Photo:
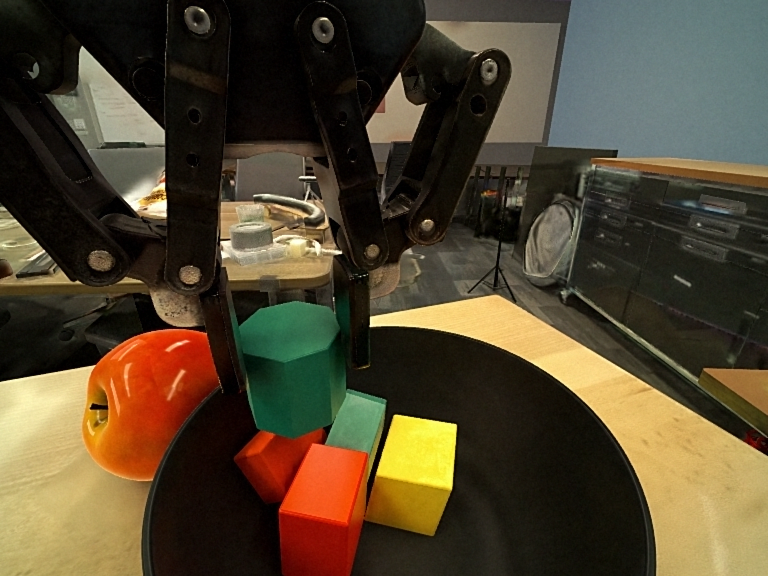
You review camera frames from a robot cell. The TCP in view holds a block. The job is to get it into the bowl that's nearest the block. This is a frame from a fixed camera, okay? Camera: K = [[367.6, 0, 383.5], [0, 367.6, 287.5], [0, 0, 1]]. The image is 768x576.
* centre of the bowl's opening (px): (394, 430)
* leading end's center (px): (298, 400)
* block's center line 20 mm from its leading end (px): (294, 362)
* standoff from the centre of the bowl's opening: 4.2 mm
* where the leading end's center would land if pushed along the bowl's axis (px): (299, 408)

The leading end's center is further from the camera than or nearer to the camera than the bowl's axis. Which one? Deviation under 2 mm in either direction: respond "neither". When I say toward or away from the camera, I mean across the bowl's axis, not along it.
further

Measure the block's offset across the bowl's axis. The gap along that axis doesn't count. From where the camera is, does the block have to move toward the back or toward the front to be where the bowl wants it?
front

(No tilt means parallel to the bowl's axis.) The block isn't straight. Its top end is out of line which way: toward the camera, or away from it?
toward

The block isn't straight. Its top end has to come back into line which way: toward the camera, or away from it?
away
